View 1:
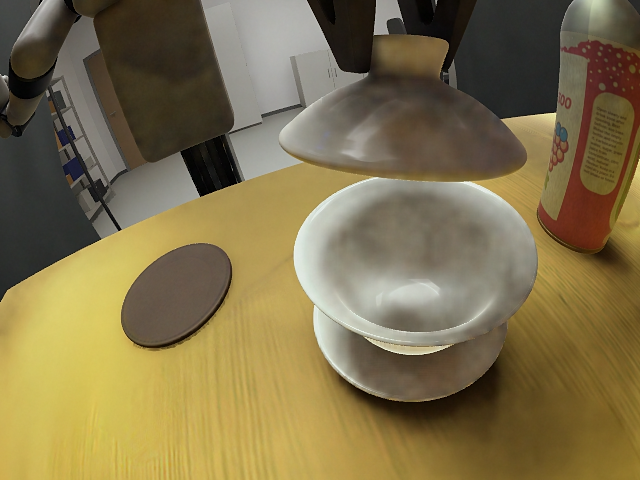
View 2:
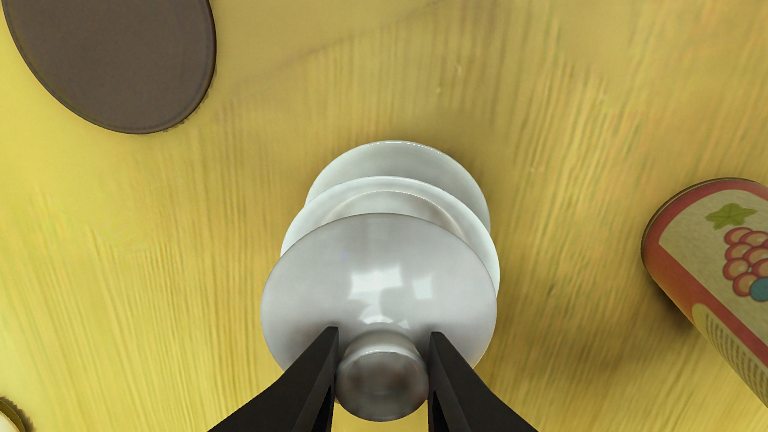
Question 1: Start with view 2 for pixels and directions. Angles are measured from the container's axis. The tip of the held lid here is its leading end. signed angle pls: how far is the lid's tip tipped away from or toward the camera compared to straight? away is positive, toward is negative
+2°

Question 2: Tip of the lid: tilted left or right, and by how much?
Left by 7°

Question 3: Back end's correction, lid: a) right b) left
b

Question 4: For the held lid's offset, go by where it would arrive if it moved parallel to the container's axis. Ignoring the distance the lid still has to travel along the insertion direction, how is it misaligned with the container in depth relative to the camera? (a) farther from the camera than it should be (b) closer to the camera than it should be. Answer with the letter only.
b
